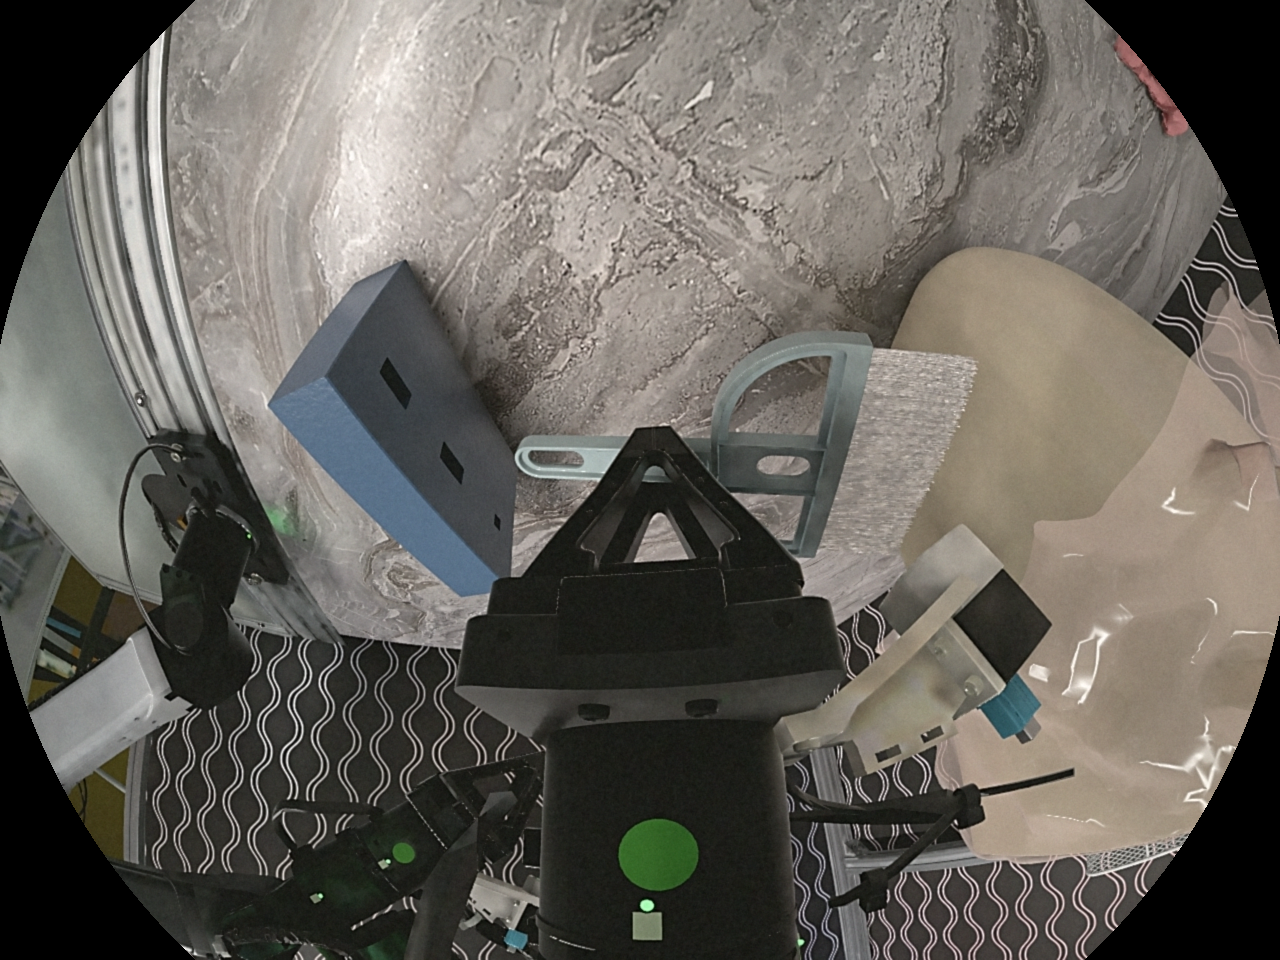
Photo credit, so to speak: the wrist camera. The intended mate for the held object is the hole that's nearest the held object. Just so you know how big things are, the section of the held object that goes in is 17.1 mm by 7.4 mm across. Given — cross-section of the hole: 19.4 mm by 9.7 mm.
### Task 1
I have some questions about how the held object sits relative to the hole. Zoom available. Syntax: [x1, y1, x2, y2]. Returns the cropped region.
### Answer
[380, 350, 660, 630]
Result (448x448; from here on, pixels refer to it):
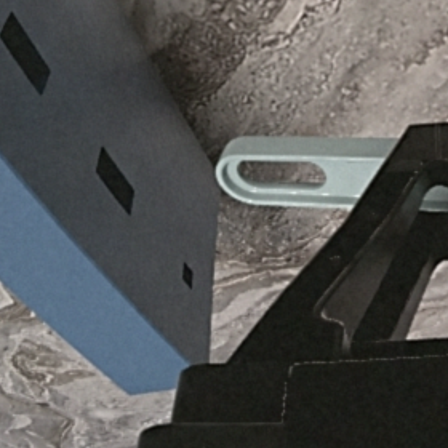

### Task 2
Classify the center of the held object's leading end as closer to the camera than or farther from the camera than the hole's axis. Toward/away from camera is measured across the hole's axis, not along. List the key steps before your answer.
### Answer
Leading end at (221, 170), hole at (115, 181)
Gap along the axis ≈ 31.8 mm
Pushed straight in, it lands at (112, 197)
Its miss has a component of 6.7 px closer to the camera
Scale that way ≈ 1.7 px/mm
Offset = 6.7 / 1.7 = 3.9 mm
So: closer

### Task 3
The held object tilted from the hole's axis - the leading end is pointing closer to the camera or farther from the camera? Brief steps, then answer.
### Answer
If it were straight, the held object would be seen about 71° from end-on
It's seen about 62° from end-on
Its rear end leans 71 - 62 = 9° closer to the camera, so its leading end points farther from the camera
So: farther

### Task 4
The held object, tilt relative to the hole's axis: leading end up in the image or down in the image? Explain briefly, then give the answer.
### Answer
Leading end at (221, 170)
30 mm back along its center line: (334, 173)
If it were straight, that would be at (336, 143)
The difference has a component of 28.9 px down in the image
At about 4.19 px/mm, that's 28.9 / 4.19 = 6.9 mm
Its rear end leans asin(6.9 / 30) = 13° that way, so its leading end points up in the image
So: up
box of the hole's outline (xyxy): [95, 144, 134, 217]
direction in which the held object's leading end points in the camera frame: [-0.98, -0.04, 0.21]
